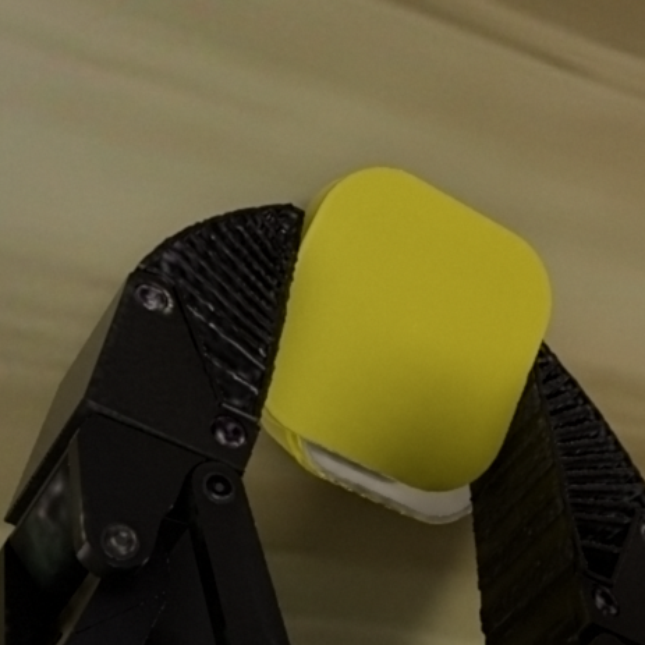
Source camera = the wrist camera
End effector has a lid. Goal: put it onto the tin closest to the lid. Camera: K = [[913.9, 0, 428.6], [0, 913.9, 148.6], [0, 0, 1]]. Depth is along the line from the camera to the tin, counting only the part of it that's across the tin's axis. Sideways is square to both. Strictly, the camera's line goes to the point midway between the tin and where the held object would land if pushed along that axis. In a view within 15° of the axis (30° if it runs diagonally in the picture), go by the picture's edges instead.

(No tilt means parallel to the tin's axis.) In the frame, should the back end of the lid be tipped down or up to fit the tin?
down
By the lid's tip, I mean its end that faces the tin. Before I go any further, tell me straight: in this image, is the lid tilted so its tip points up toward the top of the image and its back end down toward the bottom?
No
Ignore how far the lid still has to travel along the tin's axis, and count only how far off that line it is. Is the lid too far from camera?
No
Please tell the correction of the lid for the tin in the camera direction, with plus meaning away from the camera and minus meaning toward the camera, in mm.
+22 mm
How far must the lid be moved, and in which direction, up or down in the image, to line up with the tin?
10 mm down
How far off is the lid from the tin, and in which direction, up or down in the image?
10 mm up
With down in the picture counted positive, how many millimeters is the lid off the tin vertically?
-10 mm
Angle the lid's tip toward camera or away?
toward
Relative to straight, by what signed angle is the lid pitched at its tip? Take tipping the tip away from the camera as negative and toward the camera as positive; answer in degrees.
-5°
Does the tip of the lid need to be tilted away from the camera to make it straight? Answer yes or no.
no
